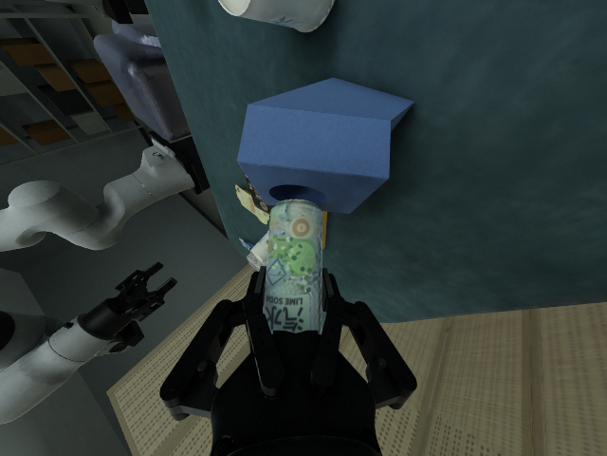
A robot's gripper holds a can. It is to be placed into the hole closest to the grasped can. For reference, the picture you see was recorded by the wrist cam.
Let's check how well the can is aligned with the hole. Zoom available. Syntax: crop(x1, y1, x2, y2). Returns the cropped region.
crop(180, 150, 380, 350)
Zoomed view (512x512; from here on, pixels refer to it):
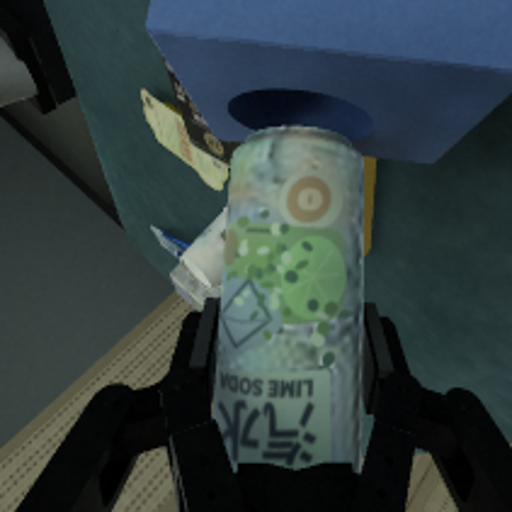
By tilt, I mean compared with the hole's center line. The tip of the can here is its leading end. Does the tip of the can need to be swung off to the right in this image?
Yes.
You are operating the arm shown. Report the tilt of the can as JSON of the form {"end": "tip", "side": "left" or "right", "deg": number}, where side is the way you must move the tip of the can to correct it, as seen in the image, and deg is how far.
{"end": "tip", "side": "right", "deg": 4}
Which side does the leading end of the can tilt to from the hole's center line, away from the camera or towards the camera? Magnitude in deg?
away, 2°
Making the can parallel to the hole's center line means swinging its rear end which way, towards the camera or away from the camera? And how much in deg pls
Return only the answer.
away, 2°
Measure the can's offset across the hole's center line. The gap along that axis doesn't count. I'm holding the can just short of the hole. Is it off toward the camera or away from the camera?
It's off away from the camera.
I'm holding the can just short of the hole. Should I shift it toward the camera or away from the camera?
I should shift it toward the camera.
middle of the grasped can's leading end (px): (299, 143)
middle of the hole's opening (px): (301, 120)
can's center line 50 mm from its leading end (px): (294, 264)
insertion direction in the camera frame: [0.11, -0.98, 0.17]
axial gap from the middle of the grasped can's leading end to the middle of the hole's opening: 4.2 mm
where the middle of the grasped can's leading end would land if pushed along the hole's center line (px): (300, 134)
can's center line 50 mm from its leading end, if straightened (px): (284, 263)
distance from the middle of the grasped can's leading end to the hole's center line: 17.2 mm
